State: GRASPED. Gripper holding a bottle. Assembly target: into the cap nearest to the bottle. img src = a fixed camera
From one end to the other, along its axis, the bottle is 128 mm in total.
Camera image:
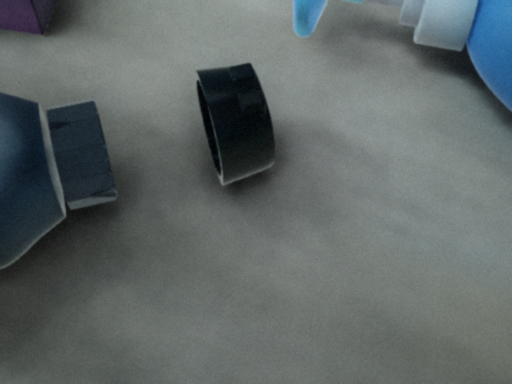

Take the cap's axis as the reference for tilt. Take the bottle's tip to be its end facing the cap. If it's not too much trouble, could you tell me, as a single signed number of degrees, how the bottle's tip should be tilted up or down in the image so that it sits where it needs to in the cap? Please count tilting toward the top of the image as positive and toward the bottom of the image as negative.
+1.8°
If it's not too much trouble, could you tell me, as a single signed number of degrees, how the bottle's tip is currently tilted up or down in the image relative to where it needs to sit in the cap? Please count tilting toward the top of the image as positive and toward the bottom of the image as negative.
-1.8°
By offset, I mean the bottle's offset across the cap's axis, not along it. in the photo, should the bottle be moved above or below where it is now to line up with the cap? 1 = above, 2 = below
2
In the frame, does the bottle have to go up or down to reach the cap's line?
It has to go down in the frame.
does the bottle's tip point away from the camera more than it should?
yes
